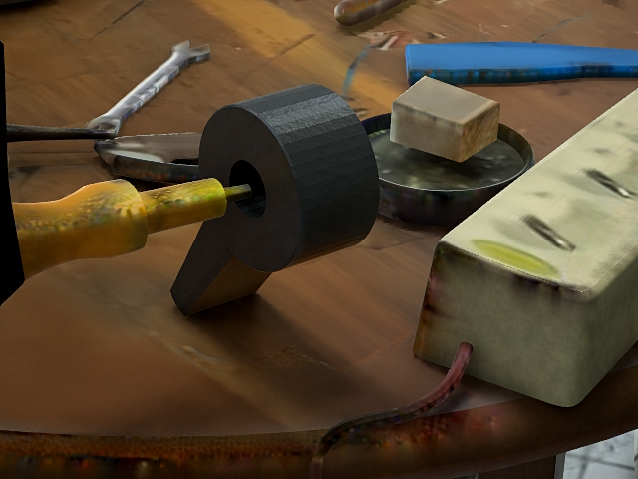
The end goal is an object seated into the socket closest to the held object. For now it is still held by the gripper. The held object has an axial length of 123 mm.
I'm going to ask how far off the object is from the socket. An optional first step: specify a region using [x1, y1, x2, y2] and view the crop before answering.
[90, 80, 300, 290]
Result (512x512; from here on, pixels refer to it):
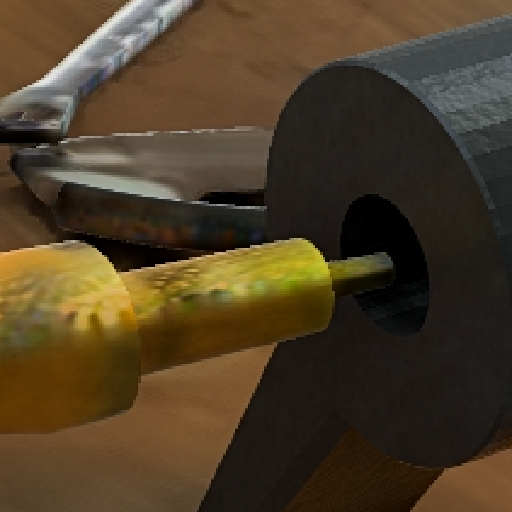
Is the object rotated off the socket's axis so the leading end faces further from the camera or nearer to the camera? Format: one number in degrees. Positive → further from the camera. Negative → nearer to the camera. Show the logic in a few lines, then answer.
If it were straight, the object would be seen about 57° from end-on
It's seen about 56° from end-on
Its tail end leans 57 - 56 = 1° nearer to the camera, so its leading end points further from the camera
Answer: 1
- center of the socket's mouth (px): (384, 267)
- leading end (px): (384, 269)
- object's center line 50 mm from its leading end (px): (14, 347)
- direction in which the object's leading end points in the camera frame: [0.79, -0.19, 0.58]
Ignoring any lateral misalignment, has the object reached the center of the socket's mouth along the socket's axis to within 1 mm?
yes
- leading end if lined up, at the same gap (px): (382, 268)
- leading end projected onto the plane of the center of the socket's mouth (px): (387, 268)
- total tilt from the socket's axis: 4°
